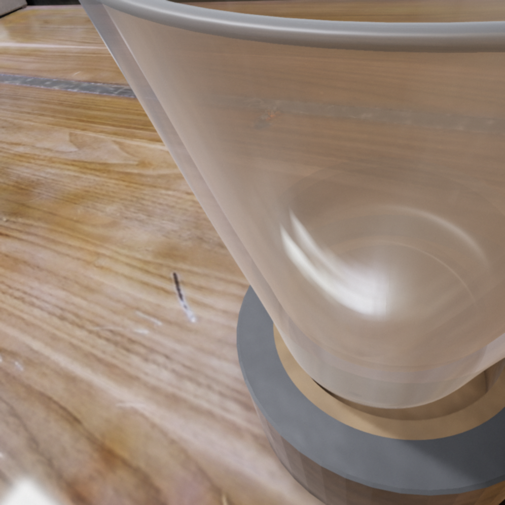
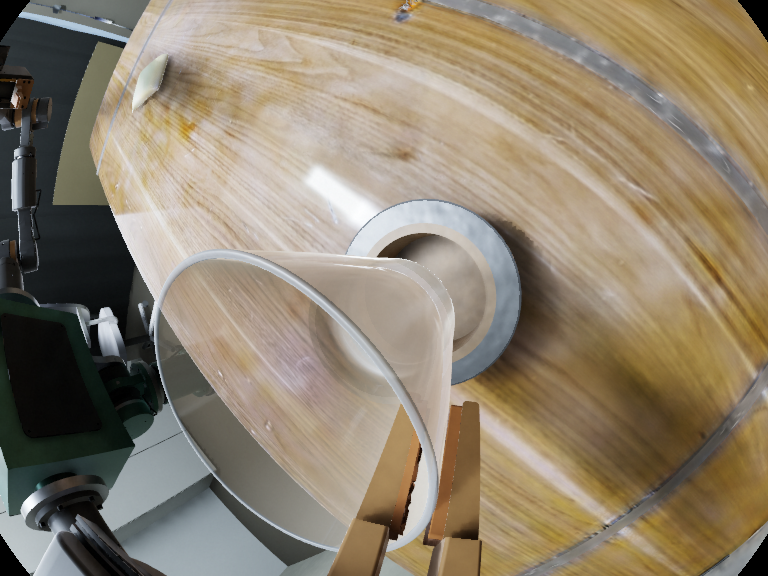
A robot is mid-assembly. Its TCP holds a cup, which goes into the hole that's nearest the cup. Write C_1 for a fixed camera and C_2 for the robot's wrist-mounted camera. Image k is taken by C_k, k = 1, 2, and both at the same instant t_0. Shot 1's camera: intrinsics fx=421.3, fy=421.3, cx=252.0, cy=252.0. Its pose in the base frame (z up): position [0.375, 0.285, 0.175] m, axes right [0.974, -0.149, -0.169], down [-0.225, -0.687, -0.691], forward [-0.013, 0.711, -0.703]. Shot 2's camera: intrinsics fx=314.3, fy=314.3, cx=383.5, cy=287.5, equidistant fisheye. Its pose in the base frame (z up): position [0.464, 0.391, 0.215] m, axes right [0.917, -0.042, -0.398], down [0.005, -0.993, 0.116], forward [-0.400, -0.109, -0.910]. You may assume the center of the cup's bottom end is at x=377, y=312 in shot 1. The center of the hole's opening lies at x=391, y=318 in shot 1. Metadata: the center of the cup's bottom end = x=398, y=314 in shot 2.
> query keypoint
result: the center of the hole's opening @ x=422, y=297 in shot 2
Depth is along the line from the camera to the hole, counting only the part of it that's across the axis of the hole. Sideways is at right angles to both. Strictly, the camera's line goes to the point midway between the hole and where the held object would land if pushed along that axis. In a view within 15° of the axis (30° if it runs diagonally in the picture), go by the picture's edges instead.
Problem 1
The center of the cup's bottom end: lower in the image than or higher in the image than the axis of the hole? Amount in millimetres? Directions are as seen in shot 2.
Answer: Lower, 2.5 mm
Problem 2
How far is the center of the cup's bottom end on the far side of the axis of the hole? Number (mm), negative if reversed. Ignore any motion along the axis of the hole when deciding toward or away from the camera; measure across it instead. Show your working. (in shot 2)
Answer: Shot 2: leading end at x=398, y=314, hole at x=422, y=297
Shot 1: leading end at x=377, y=312, hole at x=391, y=318
Let g be the gap along the axis, d the offset away from shot 2's camera, and s the offset downward in shot 2
s ≈ 2.5 mm
In shot 2 it looks 14.8 mm out along the axis: 0.32 g + 0.95 d - 0.02 s = 14.8
In shot 1 it looks 1.0 mm out along the axis: 0.58 g - 0.66 d - 0.48 s = 1.0
Solving: g = 15.6 mm, d = 10.4 mm
So: 10.4
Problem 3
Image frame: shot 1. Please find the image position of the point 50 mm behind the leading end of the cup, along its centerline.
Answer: x=397, y=194
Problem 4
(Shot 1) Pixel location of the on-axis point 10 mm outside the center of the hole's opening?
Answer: x=393, y=300
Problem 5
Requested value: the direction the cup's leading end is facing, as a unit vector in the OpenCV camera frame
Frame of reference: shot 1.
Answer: [0.14, 0.62, 0.77]
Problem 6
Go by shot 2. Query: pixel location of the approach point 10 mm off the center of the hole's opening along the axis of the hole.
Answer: x=416, y=299
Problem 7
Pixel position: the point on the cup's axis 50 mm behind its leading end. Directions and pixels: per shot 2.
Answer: x=354, y=353
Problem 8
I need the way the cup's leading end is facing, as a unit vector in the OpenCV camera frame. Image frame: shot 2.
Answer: [0.38, -0.22, 0.90]
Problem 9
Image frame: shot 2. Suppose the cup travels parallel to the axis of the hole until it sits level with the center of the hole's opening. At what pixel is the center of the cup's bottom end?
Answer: x=408, y=309
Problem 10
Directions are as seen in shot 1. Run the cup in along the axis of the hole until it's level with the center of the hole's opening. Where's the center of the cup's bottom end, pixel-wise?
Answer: x=375, y=340
